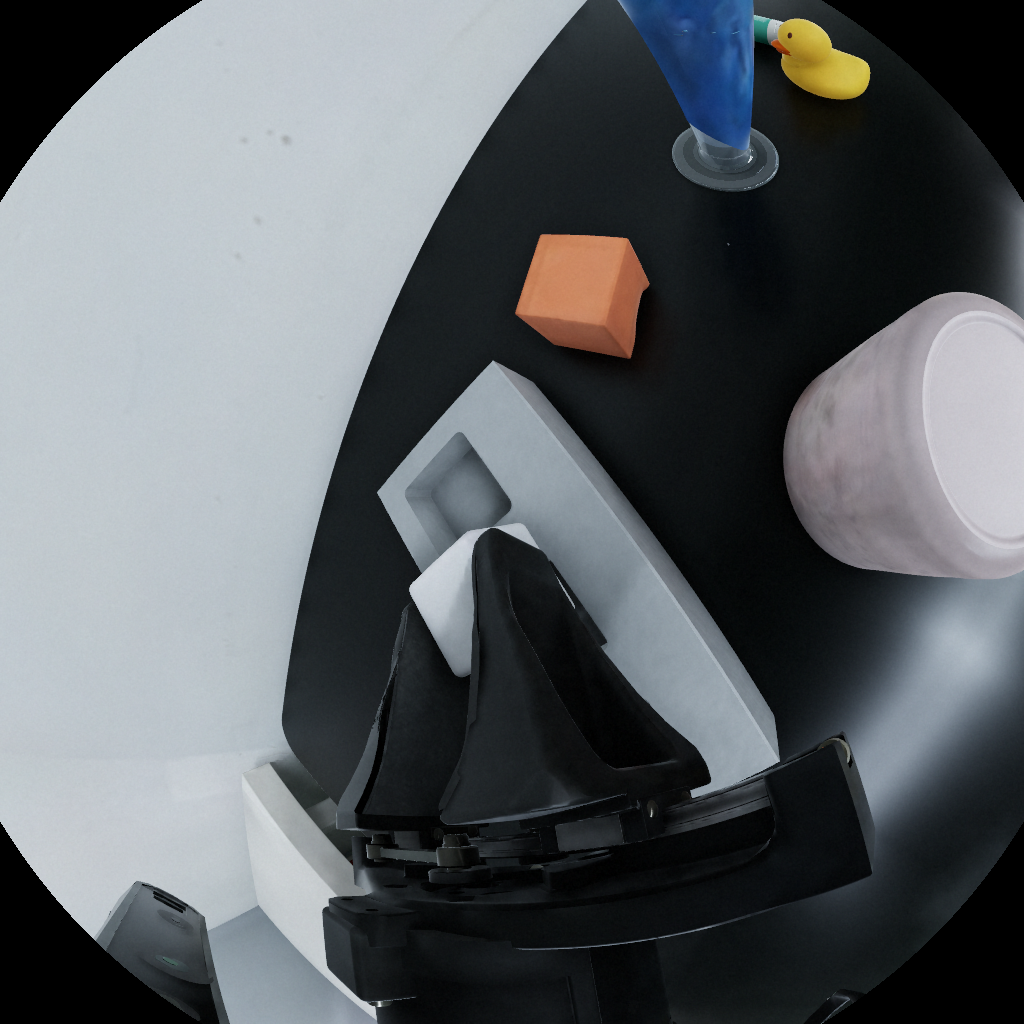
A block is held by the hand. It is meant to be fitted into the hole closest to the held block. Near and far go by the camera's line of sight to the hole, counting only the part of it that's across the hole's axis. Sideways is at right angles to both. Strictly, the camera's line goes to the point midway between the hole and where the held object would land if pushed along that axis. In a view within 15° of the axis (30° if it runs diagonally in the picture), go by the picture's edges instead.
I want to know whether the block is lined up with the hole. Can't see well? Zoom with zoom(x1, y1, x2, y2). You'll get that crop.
zoom(340, 320, 720, 700)
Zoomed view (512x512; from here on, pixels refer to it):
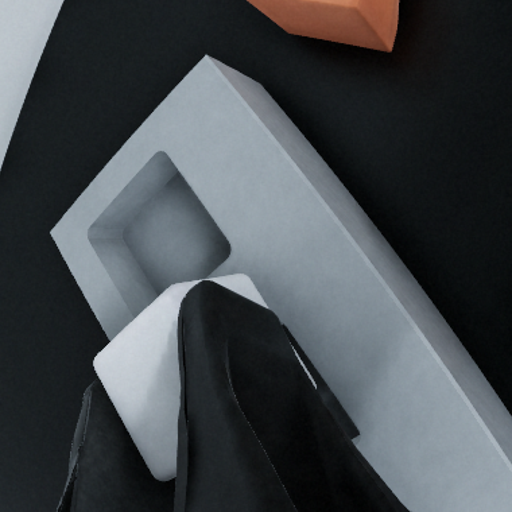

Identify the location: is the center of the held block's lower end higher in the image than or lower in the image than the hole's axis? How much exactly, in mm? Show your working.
Leading end at [238, 363], hole at [265, 416]
Gap along the axis ≈ 7.5 mm
Pushed straight in, it lands at [252, 358]
Its miss has a component of 57.5 px up in the image
Scale that way ≈ 3.94 px/mm
Offset = 57.5 / 3.94 = 14.6 mm
Answer: 14.6 mm higher

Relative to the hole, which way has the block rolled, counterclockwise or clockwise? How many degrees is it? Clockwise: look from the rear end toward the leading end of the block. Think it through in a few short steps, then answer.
Across its leading end, its midline runs from [205, 308] to [272, 420]
Matched to the hole, that would run from [204, 309] to [274, 419]
So it's rolled about 2° clockwise
Answer: 2° clockwise

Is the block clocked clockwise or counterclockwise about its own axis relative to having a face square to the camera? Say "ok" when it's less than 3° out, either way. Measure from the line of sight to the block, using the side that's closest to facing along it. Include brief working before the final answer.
Across its leading end, its midline runs from [205, 308] to [272, 420]
Square to the camera, that would run from [214, 302] to [262, 425]
So it's rolled about 12° counterclockwise
Answer: counterclockwise

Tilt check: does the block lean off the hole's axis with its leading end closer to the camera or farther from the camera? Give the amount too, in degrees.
6° closer
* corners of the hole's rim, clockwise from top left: [179, 392], [279, 314], [365, 440], [252, 505]
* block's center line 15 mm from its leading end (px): [199, 378]
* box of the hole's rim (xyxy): [179, 314, 365, 505]
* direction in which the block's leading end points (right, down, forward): [0.58, -0.06, 0.81]
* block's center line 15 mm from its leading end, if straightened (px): [205, 376]
